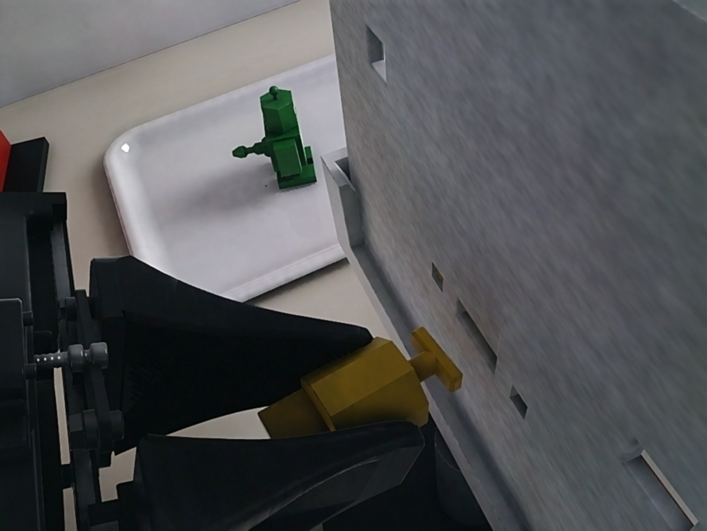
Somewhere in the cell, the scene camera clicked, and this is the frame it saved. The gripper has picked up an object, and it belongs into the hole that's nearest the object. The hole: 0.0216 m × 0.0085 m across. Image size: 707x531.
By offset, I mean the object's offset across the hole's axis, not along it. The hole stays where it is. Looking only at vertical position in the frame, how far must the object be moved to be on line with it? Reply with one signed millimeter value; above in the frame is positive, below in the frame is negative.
+2.0 mm

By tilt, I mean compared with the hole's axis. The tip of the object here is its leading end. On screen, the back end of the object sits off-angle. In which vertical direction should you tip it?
Up

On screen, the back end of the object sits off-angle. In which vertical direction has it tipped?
Down

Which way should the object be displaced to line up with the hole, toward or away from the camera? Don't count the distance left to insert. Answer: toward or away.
toward

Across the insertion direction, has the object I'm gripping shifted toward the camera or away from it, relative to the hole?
It has shifted away from the camera.

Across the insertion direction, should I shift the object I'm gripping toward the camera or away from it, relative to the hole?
I should shift it toward the camera.

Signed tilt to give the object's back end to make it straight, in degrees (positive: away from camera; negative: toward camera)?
+6°

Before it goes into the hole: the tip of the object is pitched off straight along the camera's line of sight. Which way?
Away from the lens

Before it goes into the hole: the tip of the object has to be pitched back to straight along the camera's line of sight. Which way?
Toward the lens
